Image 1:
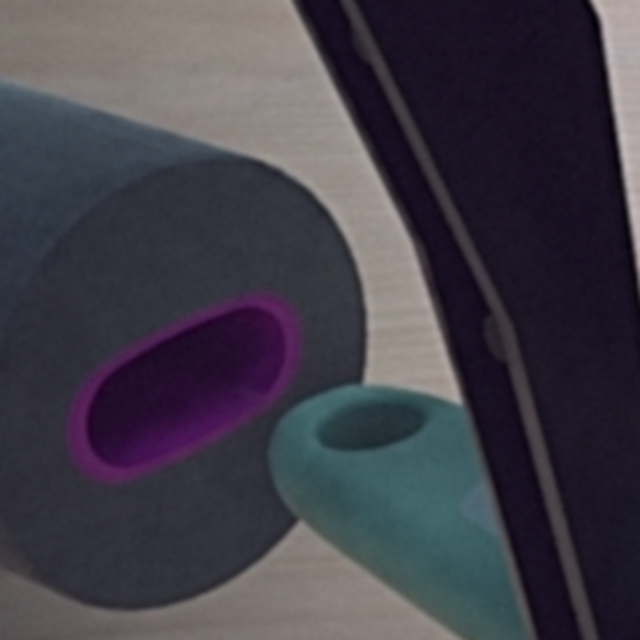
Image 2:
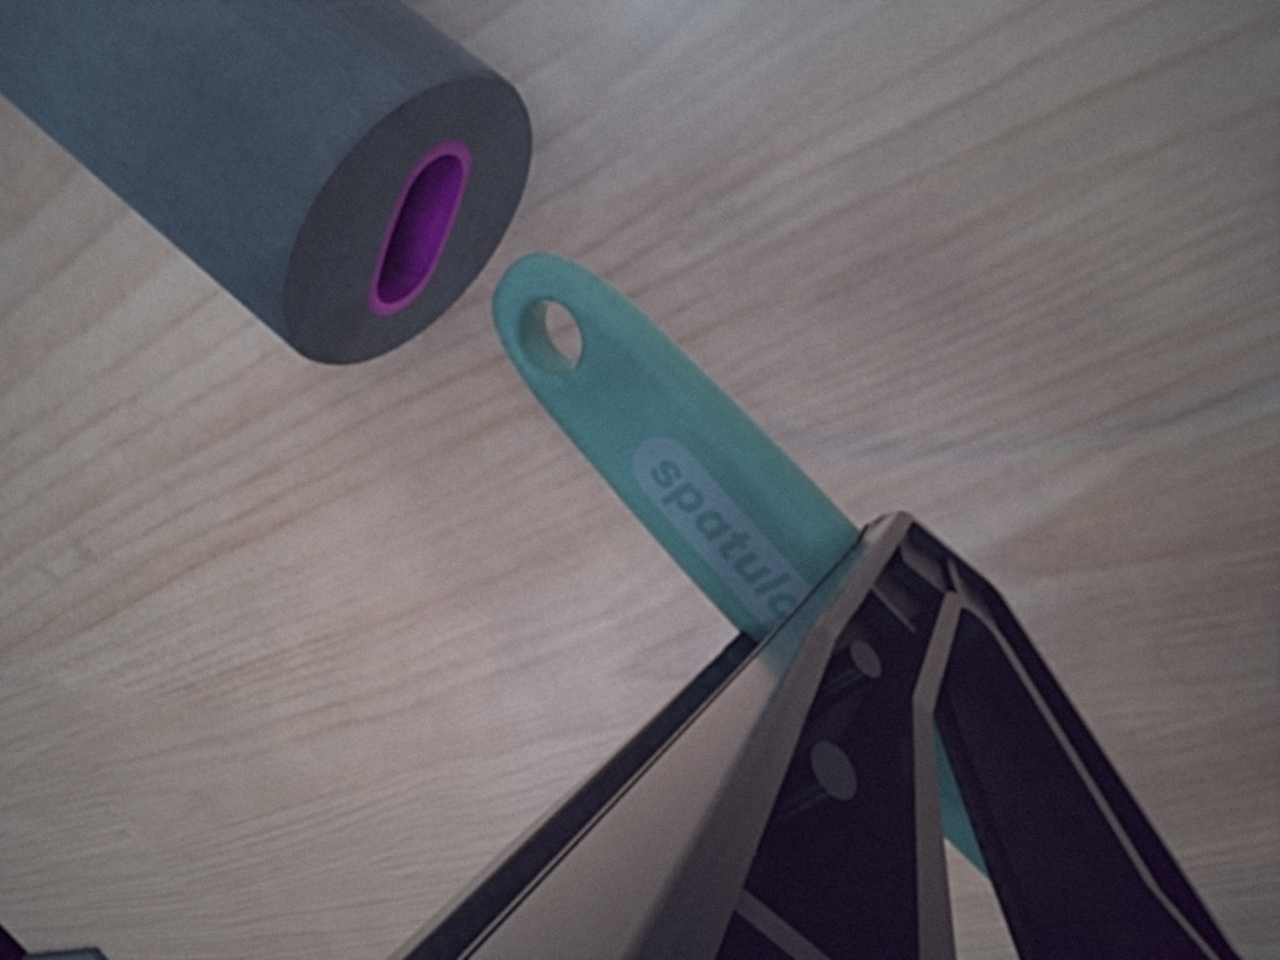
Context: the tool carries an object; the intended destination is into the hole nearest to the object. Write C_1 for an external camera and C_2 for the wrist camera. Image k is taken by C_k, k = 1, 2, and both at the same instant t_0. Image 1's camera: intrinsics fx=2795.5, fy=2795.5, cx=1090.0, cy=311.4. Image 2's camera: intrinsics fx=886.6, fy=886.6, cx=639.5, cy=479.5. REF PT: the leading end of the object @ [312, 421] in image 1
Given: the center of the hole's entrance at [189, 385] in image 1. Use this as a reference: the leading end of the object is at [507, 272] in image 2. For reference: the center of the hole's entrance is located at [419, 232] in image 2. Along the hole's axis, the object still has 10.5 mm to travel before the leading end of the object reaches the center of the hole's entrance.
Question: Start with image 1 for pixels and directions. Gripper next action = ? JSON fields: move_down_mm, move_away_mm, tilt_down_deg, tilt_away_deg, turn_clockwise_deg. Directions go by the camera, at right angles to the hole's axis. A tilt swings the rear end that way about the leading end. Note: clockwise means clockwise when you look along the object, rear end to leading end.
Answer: {"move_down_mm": 0.8, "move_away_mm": -2.5, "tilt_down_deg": -6, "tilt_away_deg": 7, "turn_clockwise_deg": 0}
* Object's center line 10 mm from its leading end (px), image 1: [390, 466]
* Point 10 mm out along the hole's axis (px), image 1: [280, 420]
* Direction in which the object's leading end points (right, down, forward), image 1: [-0.72, -0.29, 0.63]
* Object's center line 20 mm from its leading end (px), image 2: [642, 416]
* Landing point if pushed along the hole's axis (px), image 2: [433, 211]
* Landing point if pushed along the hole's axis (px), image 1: [217, 385]

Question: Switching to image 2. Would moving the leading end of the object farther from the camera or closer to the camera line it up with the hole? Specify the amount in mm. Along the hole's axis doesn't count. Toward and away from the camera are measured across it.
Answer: 0.4 mm farther
